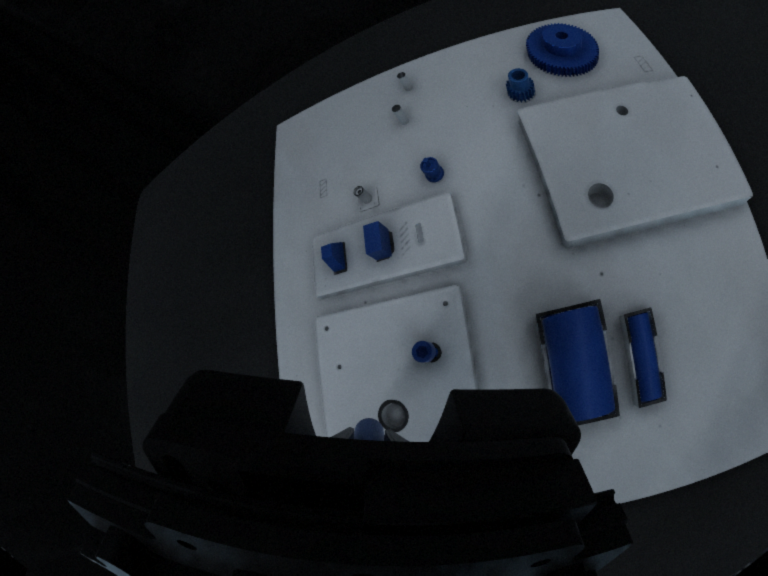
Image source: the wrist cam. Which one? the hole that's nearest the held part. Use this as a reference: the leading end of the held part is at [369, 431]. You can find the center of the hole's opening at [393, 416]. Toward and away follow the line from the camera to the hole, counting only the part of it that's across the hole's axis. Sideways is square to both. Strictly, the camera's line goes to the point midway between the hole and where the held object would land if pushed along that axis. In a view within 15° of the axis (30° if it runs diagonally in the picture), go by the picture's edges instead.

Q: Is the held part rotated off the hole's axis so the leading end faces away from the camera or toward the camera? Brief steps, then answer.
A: Leading end at [369, 431]
10 mm back along its center line: [369, 437]
If it were straight, that would be at [360, 434]
The difference has a component of 6.3 px toward the camera
At about 1.63 px/mm, that's 6.3 / 1.63 = 3.9 mm
Its back end leans asin(3.9 / 10) = 23° that way, so its leading end points away from the camera
Answer: Away
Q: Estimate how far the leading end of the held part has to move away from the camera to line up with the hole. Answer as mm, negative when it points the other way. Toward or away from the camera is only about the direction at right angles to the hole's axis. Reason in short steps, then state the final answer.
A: Leading end at [369, 431], hole at [393, 416]
Gap along the axis ≈ 39.3 mm
Pushed straight in, it lands at [397, 420]
Its miss has a component of 2.3 px toward the camera
Scale that way ≈ 1.39 px/mm
Offset = 2.3 / 1.39 = 1.7 mm
Answer: 1.7
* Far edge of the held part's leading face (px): [356, 437]
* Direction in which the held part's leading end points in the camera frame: [-0.04, 0.11, 0.99]
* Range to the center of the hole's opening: 23.1 cm
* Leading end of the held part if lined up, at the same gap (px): [364, 425]
